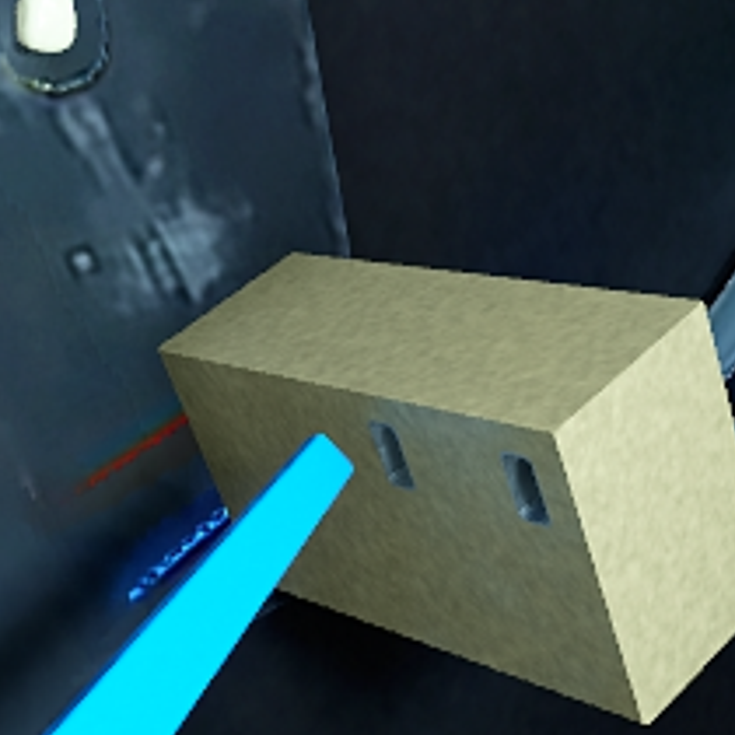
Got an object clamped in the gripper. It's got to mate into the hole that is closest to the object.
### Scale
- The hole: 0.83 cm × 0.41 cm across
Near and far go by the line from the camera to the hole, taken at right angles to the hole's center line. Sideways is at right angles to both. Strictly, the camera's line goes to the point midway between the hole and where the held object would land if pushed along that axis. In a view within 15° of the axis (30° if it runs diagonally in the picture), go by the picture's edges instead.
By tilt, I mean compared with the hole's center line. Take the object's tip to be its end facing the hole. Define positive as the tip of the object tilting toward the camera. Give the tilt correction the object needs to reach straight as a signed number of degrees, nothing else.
17
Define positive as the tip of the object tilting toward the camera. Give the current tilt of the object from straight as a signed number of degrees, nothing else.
-17
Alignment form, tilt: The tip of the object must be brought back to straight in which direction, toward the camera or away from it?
The tip must be brought back 17° toward the camera.
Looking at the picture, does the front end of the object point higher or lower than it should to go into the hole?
higher
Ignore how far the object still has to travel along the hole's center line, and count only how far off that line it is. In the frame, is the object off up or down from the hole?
up
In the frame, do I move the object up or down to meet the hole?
down
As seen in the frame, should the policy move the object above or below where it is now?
Below
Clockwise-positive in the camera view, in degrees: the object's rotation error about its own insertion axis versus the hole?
-17°
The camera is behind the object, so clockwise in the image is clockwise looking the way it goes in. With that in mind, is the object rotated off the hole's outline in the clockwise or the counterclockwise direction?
It's rotated off in the counterclockwise direction.
